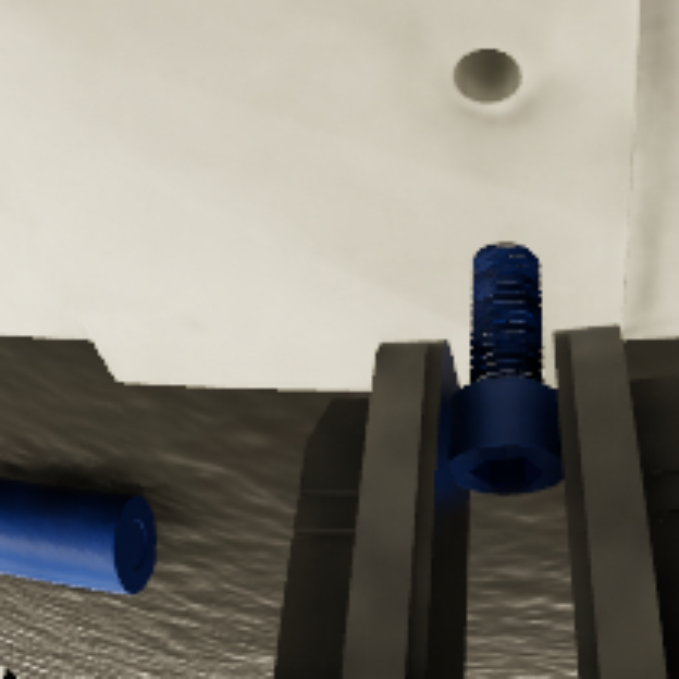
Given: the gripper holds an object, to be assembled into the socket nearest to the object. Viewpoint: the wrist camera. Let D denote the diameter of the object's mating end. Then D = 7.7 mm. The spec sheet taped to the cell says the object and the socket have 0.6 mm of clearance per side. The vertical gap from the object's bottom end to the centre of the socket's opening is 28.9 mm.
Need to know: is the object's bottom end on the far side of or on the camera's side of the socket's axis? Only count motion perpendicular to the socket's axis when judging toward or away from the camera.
far side
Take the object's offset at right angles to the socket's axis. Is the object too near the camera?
No
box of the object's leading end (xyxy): [472, 240, 540, 282]
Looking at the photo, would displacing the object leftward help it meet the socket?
Yes
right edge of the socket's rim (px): (520, 78)
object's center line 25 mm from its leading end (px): (507, 459)
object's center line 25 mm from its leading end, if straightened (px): (505, 451)
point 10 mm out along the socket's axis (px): (486, 124)
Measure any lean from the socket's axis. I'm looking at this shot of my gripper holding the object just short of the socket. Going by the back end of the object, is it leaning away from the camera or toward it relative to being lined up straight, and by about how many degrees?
Away from the camera, 3.8°
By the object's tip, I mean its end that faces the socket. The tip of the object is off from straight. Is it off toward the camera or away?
toward
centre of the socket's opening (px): (487, 77)
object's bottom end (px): (506, 262)
